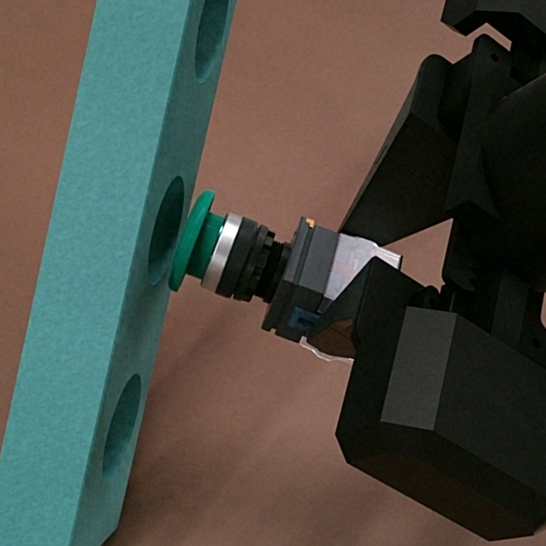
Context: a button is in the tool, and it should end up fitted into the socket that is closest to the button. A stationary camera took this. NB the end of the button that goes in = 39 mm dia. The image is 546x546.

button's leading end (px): (180, 236)
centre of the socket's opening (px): (166, 230)
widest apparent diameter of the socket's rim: 112 px
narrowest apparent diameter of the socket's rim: 25 px
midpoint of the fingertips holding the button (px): (330, 286)
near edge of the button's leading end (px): (178, 237)
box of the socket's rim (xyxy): [147, 175, 184, 284]
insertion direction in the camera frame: [-0.95, -0.24, 0.18]
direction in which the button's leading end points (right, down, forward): [-0.94, -0.35, 0.01]
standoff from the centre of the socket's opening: 5.2 mm
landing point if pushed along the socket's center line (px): (166, 233)
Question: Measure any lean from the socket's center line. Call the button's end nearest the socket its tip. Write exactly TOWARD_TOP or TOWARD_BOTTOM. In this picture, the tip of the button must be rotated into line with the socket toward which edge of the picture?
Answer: TOWARD_BOTTOM
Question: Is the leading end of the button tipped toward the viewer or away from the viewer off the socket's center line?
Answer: toward
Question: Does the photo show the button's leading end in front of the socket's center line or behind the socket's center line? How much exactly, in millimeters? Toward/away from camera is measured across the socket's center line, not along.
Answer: 1.4 mm behind
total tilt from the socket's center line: 12 degrees
